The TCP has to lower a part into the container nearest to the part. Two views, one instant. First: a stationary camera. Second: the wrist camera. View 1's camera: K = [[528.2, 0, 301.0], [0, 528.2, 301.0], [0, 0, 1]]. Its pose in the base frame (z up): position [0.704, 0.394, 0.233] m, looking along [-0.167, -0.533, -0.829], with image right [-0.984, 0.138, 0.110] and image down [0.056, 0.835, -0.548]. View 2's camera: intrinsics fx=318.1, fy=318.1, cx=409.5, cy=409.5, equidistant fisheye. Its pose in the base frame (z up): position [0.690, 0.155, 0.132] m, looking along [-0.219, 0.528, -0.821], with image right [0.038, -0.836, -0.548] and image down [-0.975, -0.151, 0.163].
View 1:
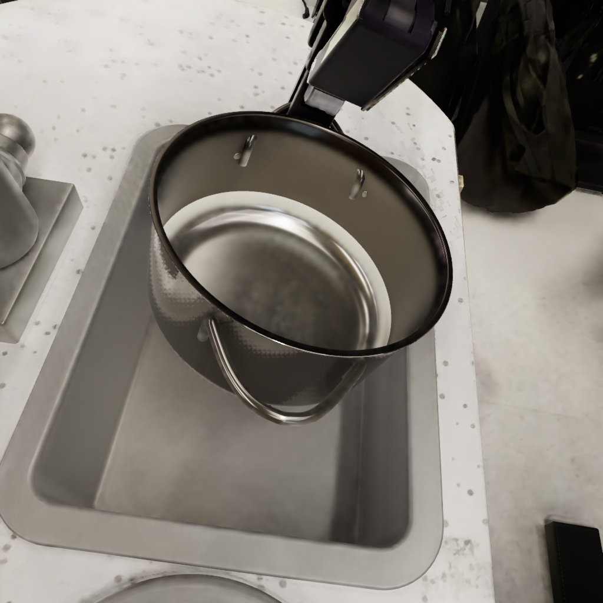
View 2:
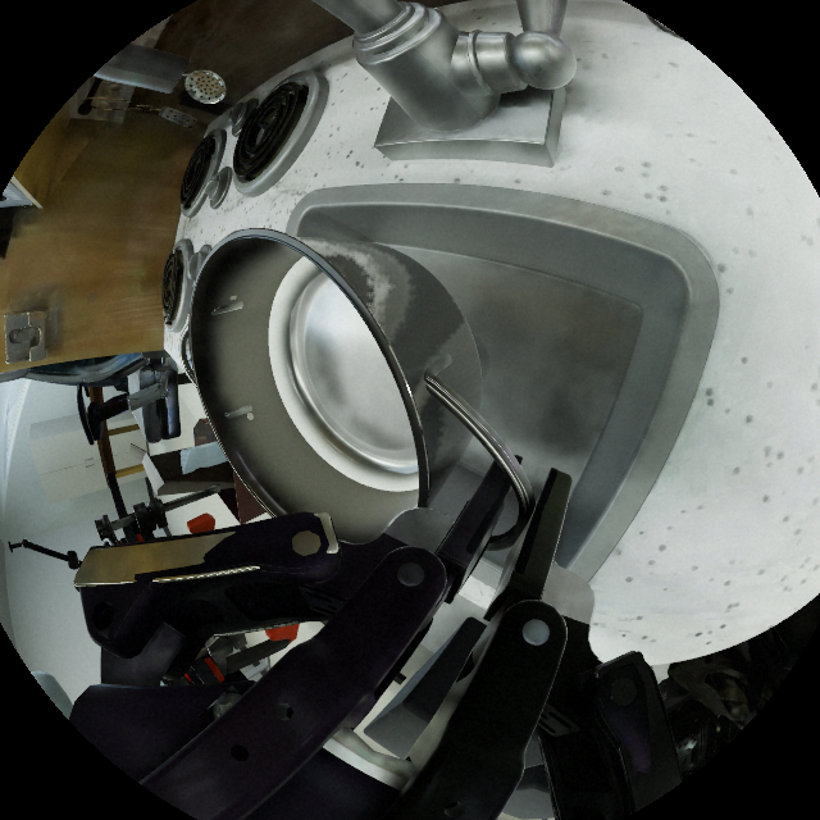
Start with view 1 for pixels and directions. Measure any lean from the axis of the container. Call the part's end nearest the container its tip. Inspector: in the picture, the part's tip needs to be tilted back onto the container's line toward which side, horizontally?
Right

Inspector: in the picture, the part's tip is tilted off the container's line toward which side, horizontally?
Left

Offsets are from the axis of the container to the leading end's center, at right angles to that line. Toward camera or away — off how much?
10.4 mm toward the camera.

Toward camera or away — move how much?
10.4 mm away from the camera.

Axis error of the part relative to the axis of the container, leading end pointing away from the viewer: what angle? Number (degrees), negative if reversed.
-4

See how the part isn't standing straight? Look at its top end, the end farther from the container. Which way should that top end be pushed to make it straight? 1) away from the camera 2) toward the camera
2
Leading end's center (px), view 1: [268, 301]
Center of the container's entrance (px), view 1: [259, 298]
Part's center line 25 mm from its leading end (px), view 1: [284, 270]
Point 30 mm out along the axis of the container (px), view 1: [262, 263]
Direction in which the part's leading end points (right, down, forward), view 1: [-0.34, 0.56, 0.75]
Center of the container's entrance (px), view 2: [404, 362]
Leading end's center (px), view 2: [369, 368]
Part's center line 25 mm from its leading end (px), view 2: [332, 386]
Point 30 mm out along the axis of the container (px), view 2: [364, 365]
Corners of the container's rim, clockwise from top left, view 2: [302, 208], [697, 270], [548, 594], [267, 416]
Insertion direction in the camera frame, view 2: [0.55, -0.16, 0.82]
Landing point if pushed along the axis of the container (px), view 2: [386, 366]
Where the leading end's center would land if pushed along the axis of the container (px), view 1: [267, 315]

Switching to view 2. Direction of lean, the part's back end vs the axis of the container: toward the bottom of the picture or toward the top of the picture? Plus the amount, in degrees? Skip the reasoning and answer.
14° down

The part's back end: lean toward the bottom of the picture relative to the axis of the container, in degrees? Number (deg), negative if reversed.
14
